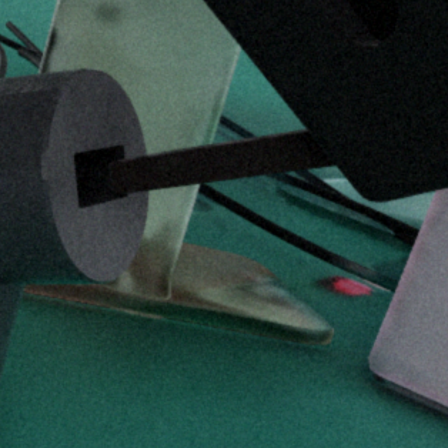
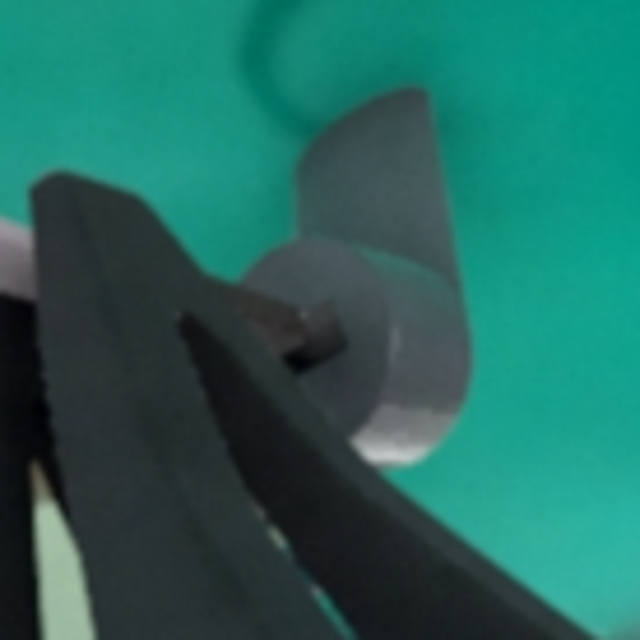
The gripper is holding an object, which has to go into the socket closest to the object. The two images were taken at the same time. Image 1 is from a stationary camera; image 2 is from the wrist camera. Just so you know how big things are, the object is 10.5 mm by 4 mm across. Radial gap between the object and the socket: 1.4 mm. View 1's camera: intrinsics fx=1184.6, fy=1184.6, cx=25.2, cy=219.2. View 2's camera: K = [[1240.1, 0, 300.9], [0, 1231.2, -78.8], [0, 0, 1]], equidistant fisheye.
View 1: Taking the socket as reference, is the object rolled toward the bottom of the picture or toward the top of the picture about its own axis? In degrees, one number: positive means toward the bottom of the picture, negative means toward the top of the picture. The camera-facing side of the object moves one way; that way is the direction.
1
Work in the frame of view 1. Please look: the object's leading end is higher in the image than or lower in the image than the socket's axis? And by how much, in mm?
0.0 mm
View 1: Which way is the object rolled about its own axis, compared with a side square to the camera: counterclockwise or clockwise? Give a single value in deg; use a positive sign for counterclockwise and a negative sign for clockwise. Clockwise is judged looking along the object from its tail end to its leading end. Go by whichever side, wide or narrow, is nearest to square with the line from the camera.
3
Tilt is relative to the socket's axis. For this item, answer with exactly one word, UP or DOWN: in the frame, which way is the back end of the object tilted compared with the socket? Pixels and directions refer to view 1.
UP
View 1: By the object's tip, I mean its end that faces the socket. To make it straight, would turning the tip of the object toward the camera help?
Yes
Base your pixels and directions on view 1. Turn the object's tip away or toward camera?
toward
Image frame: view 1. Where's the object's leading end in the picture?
(131, 174)
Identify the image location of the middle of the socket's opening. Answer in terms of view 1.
(102, 175)
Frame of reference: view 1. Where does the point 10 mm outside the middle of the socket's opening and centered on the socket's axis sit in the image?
(175, 171)
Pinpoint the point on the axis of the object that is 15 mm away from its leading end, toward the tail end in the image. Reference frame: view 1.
(233, 159)
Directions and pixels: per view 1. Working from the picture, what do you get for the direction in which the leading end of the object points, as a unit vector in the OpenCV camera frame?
[-0.73, 0.09, 0.68]
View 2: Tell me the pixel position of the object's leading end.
(273, 344)
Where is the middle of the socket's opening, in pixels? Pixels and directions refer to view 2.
(297, 347)
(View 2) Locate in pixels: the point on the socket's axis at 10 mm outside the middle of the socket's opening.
(239, 334)
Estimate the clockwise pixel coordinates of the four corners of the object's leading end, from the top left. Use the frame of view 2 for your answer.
(230, 348), (305, 308), (317, 338), (241, 378)
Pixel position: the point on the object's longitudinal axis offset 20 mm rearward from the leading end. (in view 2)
(177, 313)
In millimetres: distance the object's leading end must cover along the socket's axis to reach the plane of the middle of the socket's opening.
3.8 mm
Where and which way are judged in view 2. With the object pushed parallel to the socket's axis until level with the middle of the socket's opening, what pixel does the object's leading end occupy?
(294, 348)
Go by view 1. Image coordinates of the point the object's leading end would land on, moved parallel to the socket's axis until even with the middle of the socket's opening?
(103, 175)
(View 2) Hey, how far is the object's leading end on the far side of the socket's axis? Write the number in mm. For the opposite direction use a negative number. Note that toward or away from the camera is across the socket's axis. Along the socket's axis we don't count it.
0.4
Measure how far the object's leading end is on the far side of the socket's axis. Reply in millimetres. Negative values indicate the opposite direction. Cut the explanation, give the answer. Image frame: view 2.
0.4
